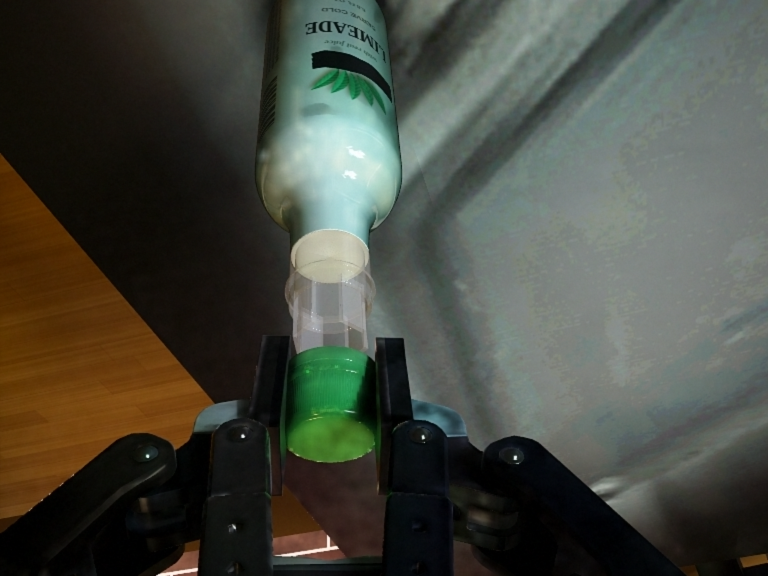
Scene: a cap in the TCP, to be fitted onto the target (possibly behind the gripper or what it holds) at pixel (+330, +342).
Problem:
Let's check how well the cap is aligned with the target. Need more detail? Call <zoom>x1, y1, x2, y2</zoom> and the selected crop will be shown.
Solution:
<zoom>230, 260, 440, 470</zoom>
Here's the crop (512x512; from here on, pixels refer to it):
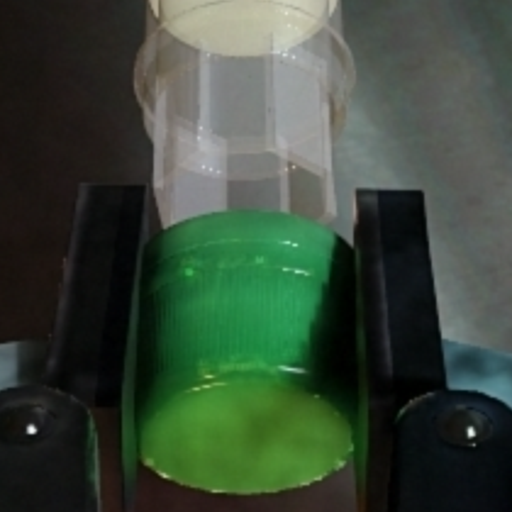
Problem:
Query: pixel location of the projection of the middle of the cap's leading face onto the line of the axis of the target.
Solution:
(246, 266)
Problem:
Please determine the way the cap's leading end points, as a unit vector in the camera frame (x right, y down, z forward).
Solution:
[-0.05, -0.75, 0.66]
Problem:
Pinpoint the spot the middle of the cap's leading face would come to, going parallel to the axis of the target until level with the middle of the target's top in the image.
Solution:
(246, 212)
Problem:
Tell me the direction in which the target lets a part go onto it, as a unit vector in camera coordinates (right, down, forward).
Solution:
[-0.06, -0.75, 0.66]
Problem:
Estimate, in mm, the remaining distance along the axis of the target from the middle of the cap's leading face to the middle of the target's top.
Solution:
9 mm
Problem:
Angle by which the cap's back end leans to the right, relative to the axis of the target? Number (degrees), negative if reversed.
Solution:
-1
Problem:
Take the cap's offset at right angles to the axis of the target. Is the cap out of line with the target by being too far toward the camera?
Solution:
No
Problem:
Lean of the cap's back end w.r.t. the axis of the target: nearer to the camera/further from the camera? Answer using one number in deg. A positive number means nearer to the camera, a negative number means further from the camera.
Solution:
0
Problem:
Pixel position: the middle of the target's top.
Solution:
(245, 201)
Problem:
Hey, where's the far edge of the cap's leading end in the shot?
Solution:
(247, 342)
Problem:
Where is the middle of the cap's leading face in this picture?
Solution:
(247, 277)
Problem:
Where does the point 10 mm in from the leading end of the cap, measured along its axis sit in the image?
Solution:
(247, 357)
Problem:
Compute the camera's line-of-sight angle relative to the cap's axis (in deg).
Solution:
55
